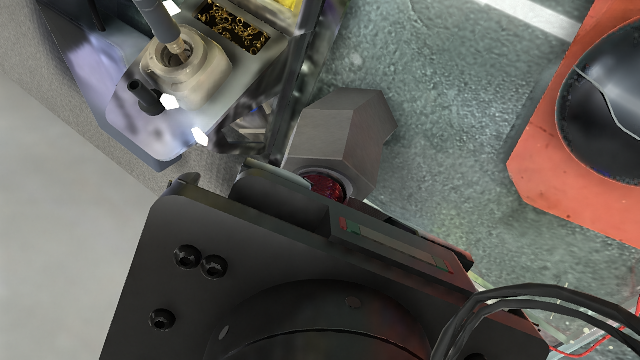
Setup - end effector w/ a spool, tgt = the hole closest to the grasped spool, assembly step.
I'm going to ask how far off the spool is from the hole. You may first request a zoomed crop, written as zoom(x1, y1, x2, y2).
zoom(270, 120, 390, 240)
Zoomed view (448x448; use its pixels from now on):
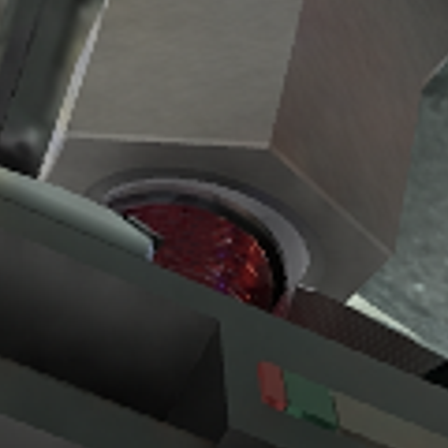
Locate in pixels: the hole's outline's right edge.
[306, 270]
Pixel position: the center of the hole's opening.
[199, 243]
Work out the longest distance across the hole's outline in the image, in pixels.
220 px
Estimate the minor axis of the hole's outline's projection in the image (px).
114 px
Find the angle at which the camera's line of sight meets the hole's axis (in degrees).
59 deg
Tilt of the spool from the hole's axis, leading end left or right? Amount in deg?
left, 1 deg
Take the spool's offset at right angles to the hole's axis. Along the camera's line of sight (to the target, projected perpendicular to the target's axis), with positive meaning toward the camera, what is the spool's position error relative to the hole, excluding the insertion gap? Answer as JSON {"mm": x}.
{"mm": 5}
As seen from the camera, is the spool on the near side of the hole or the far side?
near
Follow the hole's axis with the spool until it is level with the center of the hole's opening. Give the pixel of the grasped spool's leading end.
[189, 223]
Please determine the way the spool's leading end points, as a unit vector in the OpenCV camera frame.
[0.16, -0.69, 0.71]
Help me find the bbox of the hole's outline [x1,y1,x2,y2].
[93, 178, 308, 301]
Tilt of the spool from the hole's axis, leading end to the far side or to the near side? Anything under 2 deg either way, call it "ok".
far side
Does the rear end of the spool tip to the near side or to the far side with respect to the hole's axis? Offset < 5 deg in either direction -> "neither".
near side
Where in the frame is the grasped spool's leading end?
[178, 265]
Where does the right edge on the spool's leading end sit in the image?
[284, 290]
